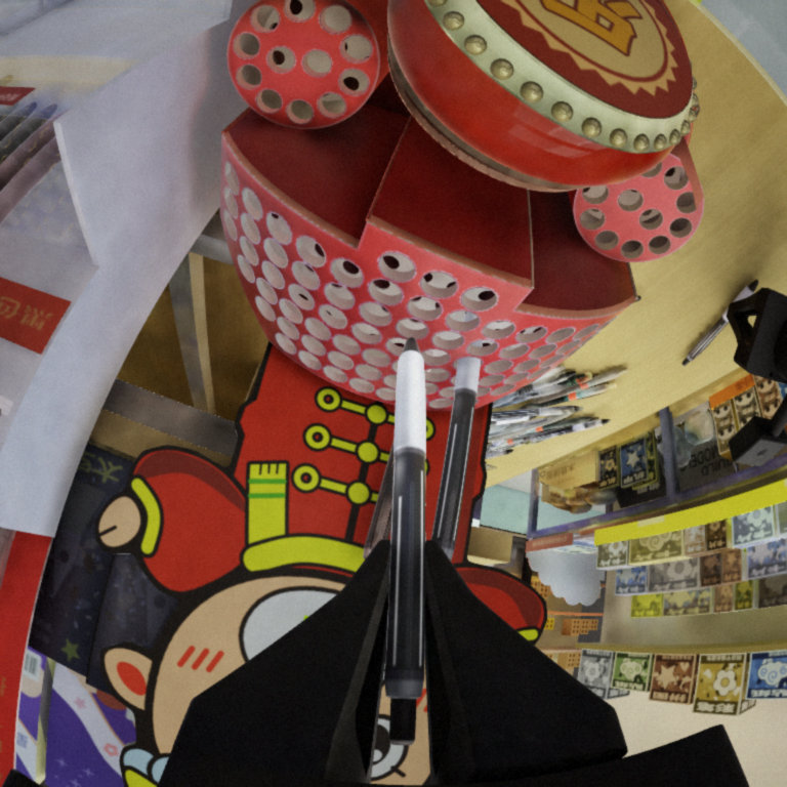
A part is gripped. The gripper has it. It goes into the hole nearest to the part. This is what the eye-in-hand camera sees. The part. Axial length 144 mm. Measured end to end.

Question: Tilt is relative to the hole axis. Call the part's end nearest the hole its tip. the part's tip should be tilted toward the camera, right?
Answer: yes
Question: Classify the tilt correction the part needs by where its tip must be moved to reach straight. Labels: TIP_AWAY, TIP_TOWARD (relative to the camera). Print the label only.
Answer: TIP_TOWARD
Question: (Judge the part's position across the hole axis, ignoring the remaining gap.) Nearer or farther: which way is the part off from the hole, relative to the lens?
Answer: Farther
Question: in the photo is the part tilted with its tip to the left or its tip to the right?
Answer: left
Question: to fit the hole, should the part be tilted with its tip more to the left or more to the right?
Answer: right
